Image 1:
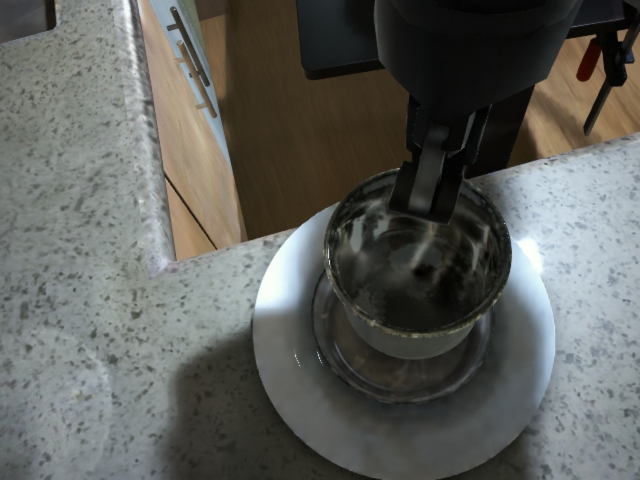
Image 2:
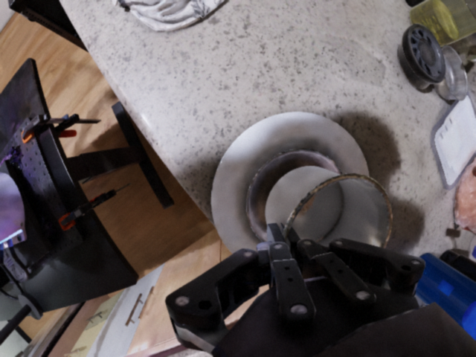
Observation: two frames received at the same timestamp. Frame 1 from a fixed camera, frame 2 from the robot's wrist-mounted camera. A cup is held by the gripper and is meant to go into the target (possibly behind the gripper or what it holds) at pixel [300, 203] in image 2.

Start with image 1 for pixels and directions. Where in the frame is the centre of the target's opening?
(401, 310)
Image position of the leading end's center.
(410, 292)
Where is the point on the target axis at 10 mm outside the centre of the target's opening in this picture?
(401, 306)
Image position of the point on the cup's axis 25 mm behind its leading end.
(411, 279)
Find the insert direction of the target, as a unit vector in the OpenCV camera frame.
[0.11, 0.42, 0.90]
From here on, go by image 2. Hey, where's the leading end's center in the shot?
(306, 208)
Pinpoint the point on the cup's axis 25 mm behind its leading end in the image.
(316, 216)
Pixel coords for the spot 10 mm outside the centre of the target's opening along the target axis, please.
(303, 206)
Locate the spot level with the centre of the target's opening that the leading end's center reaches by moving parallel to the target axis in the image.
(297, 200)
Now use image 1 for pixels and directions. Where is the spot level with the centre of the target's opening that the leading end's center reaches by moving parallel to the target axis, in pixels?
(408, 306)
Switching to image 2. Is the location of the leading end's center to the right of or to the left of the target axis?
left
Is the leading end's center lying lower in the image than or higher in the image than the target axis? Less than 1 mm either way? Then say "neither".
higher
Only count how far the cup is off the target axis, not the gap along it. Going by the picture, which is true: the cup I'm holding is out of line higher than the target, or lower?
higher
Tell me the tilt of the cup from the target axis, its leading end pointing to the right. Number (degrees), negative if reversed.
-1
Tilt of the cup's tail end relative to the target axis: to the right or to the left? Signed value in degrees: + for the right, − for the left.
1
